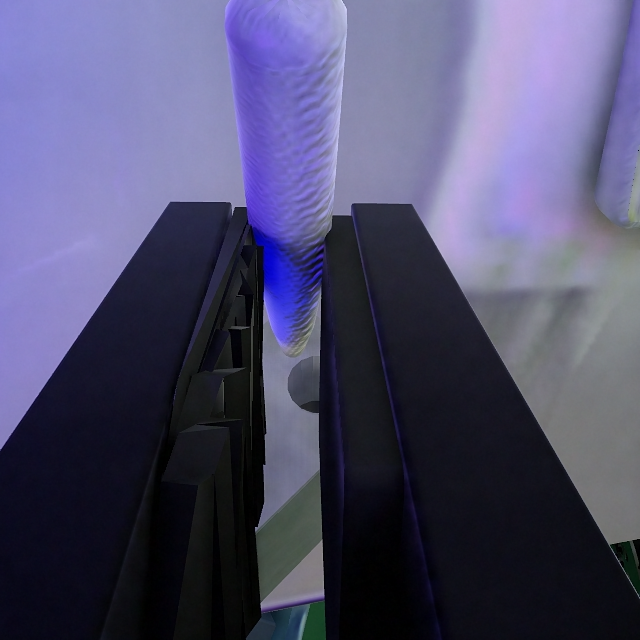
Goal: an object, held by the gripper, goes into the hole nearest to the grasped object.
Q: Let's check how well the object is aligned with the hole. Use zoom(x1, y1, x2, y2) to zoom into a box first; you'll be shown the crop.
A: zoom(150, 170, 480, 500)
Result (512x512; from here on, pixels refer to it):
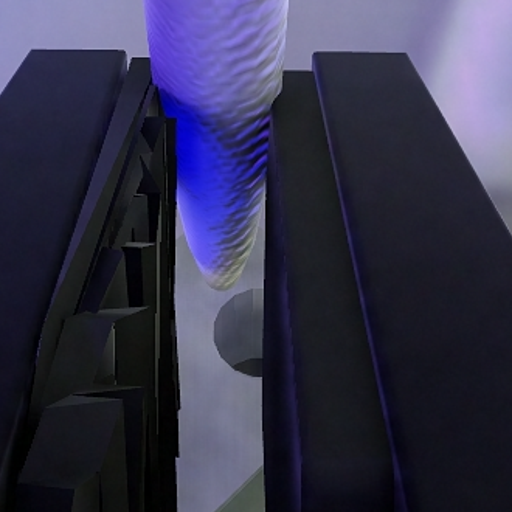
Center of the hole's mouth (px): (262, 331)
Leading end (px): (221, 276)
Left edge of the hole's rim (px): (212, 331)
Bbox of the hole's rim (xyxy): [213, 288, 311, 377]
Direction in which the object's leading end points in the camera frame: [-0.03, 0.39, 0.92]
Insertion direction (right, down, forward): [-0.02, 0.50, 0.86]
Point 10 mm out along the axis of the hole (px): (264, 280)
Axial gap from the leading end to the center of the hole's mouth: 3.8 mm
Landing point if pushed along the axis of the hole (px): (222, 295)
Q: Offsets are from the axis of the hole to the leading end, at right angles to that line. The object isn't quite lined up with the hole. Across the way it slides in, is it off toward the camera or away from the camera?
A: away
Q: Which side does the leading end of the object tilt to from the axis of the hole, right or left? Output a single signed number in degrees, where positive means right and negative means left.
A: -0.7
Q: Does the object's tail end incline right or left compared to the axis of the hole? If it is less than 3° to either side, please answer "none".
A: none
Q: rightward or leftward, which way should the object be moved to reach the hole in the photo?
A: rightward
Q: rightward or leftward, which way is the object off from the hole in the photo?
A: leftward
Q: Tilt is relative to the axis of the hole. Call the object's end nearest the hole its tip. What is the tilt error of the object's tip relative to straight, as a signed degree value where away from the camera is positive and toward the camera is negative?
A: +7.2°
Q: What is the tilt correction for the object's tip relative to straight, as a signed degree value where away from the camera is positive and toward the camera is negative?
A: -7.2°
